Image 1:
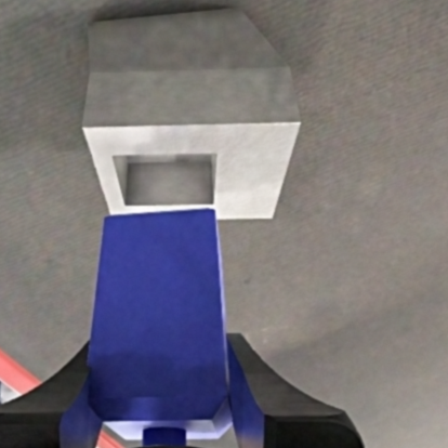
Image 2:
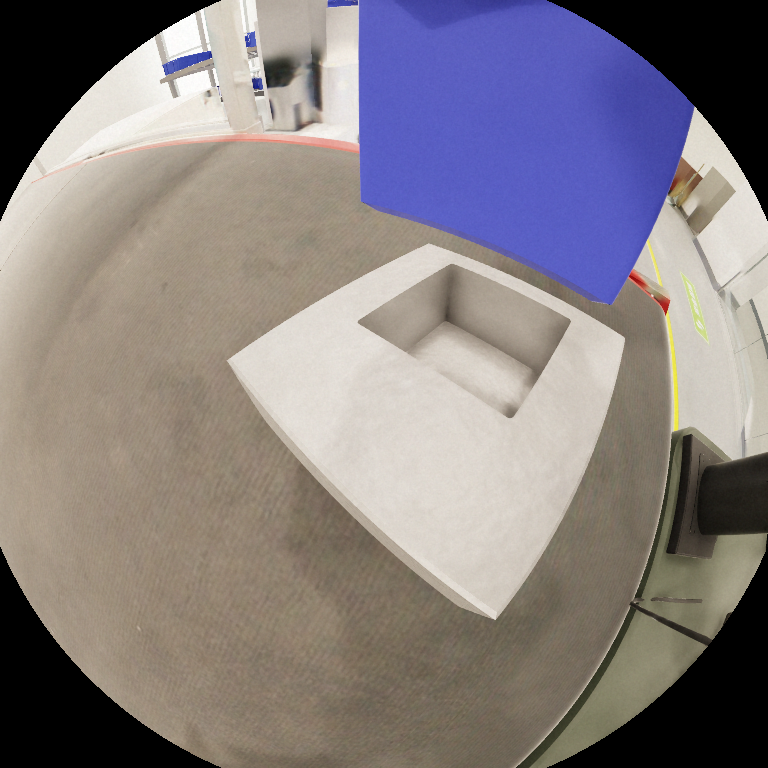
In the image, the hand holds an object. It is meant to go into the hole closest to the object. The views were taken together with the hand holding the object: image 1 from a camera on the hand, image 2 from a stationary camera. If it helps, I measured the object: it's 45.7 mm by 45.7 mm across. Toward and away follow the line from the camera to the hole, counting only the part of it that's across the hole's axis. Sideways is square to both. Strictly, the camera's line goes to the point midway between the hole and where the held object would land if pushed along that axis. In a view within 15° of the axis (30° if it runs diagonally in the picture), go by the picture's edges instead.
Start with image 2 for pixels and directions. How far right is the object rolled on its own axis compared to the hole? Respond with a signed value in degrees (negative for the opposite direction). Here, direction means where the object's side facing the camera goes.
6

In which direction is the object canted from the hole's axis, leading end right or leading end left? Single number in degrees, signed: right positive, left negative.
-5

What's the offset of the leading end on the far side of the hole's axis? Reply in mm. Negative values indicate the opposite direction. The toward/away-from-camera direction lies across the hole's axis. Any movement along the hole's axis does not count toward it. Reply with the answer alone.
-2.3

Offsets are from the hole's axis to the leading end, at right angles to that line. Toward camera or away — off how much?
2.3 mm toward the camera.

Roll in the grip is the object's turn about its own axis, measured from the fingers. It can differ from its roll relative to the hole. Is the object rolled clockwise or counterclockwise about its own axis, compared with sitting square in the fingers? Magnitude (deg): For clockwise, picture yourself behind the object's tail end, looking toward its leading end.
counterclockwise, 7 deg

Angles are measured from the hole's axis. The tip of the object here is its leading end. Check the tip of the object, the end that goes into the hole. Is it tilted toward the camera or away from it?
Away from it

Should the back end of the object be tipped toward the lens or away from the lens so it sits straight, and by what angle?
Away from the lens, 2°
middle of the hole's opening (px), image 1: (166, 181)
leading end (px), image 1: (166, 236)
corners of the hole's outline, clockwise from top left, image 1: (111, 155), (217, 153), (213, 204), (124, 205)
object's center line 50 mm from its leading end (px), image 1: (165, 354)
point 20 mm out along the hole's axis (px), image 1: (166, 218)
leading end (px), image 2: (512, 216)
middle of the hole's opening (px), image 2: (475, 318)
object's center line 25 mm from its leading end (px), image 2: (536, 108)
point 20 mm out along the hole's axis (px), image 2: (487, 254)
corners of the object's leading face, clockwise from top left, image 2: (362, 210), (462, 178), (607, 237), (603, 314)
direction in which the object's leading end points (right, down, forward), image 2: [-0.01, 0.58, 0.82]
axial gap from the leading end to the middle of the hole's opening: 31.4 mm
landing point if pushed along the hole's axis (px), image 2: (488, 326)
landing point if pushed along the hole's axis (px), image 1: (167, 176)
